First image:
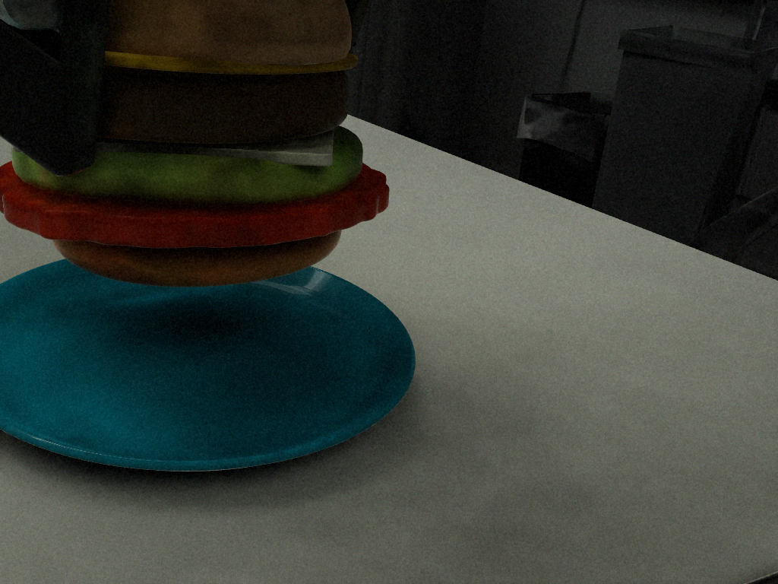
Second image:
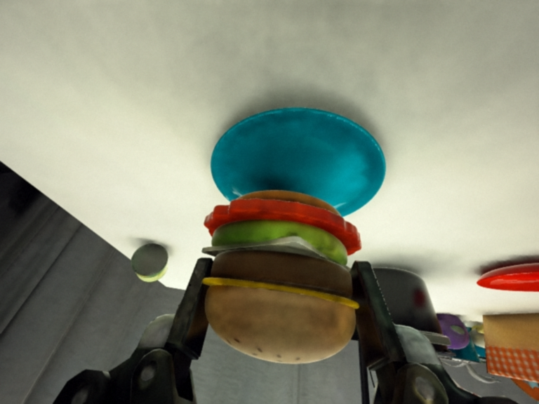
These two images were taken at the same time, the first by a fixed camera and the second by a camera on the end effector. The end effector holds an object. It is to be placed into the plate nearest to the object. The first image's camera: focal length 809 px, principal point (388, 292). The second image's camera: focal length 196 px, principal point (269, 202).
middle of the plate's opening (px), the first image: (195, 332)
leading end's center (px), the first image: (200, 243)
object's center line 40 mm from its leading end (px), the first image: (195, 58)
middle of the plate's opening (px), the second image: (293, 186)
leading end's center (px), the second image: (283, 215)
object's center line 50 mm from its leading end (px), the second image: (273, 313)
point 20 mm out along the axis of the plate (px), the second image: (291, 213)
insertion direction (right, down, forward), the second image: [0.12, -0.83, 0.55]
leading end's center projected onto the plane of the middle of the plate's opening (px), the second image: (285, 189)
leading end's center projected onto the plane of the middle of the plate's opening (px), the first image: (196, 319)
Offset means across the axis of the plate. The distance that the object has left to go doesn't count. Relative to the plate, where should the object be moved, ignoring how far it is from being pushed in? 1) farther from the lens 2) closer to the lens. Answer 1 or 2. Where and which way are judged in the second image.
2
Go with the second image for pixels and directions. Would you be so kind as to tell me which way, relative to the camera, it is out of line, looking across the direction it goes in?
Away from the camera
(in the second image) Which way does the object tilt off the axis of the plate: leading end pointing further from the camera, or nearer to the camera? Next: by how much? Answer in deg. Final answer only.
nearer, 5.6°
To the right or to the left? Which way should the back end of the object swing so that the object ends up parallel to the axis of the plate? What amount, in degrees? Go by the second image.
right, 0.1°
